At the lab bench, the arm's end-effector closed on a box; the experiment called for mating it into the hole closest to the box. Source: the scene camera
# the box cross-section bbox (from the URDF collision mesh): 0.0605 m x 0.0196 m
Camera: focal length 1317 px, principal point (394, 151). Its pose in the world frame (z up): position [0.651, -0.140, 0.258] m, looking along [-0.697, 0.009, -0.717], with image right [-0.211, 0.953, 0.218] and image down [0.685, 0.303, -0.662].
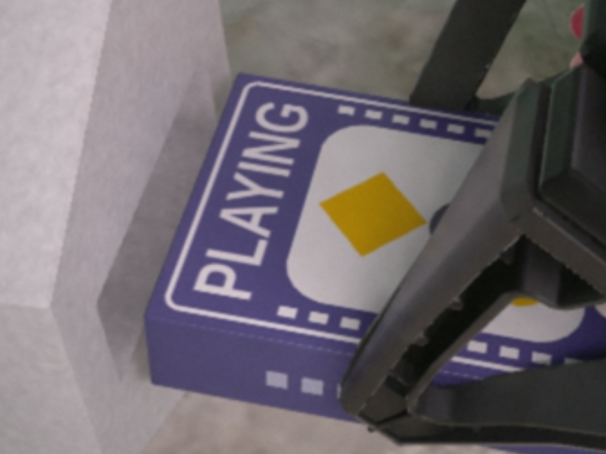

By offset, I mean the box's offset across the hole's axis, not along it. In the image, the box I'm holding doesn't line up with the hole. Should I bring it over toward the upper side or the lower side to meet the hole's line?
upper
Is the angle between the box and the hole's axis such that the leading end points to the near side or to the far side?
Near side
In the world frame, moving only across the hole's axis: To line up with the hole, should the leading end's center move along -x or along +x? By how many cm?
+x, 0.11 cm
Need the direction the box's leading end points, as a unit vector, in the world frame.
[0.04, -0.99, -0.15]
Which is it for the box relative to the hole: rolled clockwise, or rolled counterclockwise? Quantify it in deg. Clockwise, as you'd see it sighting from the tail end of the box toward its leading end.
0 deg
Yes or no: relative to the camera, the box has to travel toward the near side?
Yes
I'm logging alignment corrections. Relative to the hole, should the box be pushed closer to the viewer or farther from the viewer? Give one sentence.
It should be pushed closer to the viewer.
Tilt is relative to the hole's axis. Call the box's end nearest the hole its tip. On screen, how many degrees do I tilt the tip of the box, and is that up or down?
4°, down
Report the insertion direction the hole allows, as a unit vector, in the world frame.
[0.04, -0.97, -0.25]
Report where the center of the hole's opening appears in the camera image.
(164, 206)
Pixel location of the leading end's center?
(195, 218)
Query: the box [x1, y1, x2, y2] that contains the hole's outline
[95, 48, 218, 384]
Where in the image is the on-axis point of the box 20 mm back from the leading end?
(303, 237)
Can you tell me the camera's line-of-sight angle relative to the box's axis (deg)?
78 deg
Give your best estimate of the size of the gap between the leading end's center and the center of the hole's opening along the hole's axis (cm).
0.50 cm
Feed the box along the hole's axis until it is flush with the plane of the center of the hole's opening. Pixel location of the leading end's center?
(169, 215)
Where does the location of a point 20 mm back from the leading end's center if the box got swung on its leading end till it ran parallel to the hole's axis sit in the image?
(303, 230)
